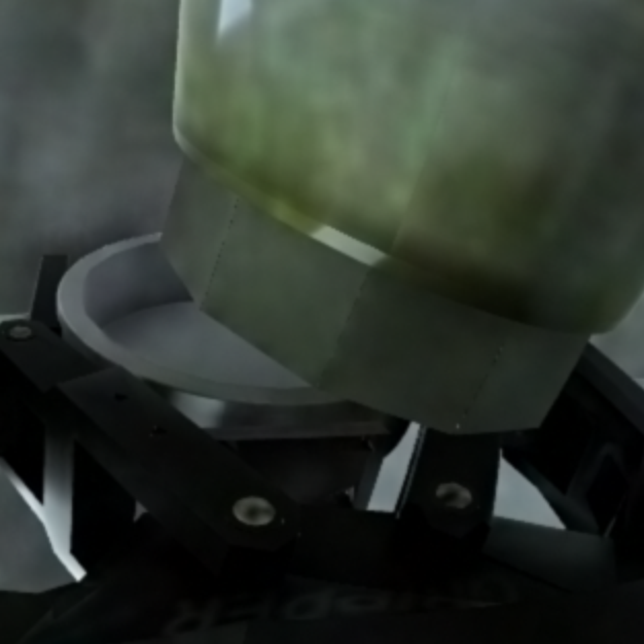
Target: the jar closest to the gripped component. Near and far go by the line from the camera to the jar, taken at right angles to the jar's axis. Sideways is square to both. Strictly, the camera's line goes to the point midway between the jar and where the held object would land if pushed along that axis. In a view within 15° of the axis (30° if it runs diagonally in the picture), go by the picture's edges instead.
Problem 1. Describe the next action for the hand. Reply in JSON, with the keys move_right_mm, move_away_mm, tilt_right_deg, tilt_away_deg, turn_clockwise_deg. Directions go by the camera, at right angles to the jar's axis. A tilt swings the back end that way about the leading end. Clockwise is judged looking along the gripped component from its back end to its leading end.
{"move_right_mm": 19.4, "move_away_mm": -21.6, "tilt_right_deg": -12, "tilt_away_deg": -1, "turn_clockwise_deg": 0}
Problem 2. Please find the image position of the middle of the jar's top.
(367, 296)
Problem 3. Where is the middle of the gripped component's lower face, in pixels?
(248, 296)
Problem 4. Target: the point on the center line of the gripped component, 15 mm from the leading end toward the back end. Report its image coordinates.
(238, 362)
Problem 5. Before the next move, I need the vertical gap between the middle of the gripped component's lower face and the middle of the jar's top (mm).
17.7 mm
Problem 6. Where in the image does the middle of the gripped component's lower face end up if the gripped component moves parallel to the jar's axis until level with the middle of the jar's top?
(278, 214)
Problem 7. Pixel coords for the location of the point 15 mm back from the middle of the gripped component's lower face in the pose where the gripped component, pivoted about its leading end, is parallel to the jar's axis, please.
(223, 358)
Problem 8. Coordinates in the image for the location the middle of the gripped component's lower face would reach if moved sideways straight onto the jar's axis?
(323, 387)
